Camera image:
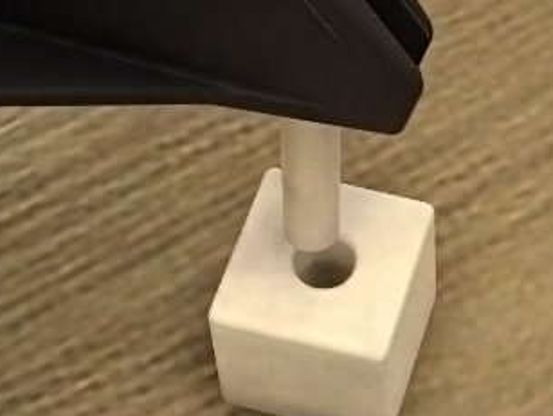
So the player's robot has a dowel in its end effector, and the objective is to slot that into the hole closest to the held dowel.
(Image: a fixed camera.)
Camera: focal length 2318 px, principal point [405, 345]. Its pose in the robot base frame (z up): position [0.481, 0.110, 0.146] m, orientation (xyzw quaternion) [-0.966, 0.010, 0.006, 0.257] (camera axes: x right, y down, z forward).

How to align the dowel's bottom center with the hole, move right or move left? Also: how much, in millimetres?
1.6 mm right
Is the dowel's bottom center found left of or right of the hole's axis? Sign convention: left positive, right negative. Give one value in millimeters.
1.6
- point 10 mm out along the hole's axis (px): [320, 224]
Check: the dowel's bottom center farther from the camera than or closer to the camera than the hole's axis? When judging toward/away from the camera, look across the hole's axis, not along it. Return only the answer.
farther
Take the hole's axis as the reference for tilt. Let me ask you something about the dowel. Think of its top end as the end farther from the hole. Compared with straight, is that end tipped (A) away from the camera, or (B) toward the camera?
A
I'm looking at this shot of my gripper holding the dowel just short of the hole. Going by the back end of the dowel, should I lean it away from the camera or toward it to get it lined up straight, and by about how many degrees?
Toward the camera, 5°
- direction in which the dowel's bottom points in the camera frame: [-0.03, 0.58, 0.82]
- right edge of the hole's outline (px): [356, 256]
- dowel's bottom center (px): [311, 230]
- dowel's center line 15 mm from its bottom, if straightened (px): [306, 177]
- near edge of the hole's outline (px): [326, 287]
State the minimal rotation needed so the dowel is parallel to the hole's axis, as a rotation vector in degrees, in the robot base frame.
[5, -3, 0]
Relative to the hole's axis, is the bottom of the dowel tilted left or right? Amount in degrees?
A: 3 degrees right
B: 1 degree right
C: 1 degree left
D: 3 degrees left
D
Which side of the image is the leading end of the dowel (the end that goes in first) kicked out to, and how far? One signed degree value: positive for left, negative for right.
3°
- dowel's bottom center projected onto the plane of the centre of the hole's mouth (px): [312, 239]
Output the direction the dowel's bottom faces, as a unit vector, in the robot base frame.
[-0.05, -0.09, -0.99]
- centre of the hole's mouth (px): [324, 259]
